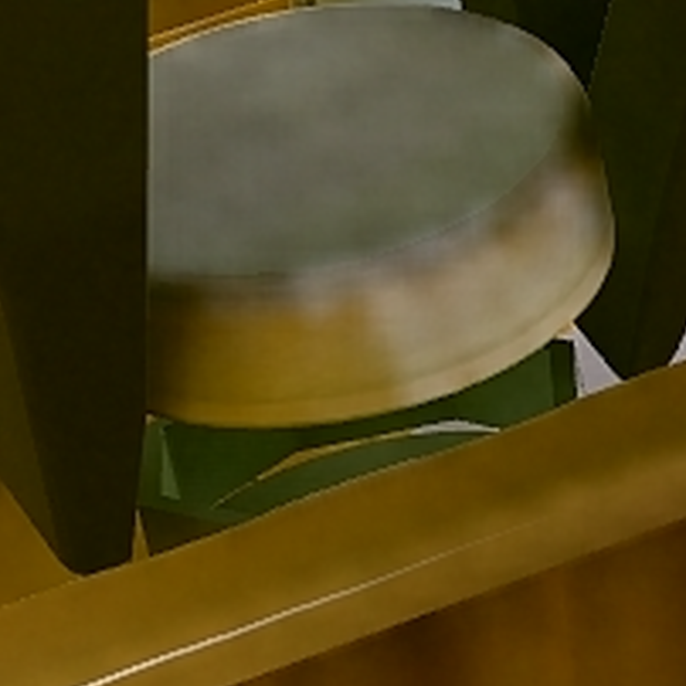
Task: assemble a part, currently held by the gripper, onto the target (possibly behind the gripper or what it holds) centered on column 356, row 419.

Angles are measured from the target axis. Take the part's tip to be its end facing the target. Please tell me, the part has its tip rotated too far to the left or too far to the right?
Too far to the left.
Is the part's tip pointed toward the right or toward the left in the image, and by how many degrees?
Toward the left, 3°
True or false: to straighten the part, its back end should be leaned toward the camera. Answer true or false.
false
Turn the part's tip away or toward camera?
toward
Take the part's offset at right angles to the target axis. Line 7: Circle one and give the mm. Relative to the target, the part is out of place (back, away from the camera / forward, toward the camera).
Forward, toward the camera, 2.2 mm
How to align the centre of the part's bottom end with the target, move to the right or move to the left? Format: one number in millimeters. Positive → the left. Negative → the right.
0.4
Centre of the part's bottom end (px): [330, 277]
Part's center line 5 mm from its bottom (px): [316, 201]
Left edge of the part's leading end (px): [43, 334]
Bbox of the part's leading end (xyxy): [45, 130, 615, 432]
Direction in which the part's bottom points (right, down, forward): [0.13, 0.84, 0.53]
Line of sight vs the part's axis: 60 deg
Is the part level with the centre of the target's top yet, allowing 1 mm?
No
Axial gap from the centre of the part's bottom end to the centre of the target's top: 9.7 mm
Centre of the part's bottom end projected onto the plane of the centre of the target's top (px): [367, 432]
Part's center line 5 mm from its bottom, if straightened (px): [310, 197]
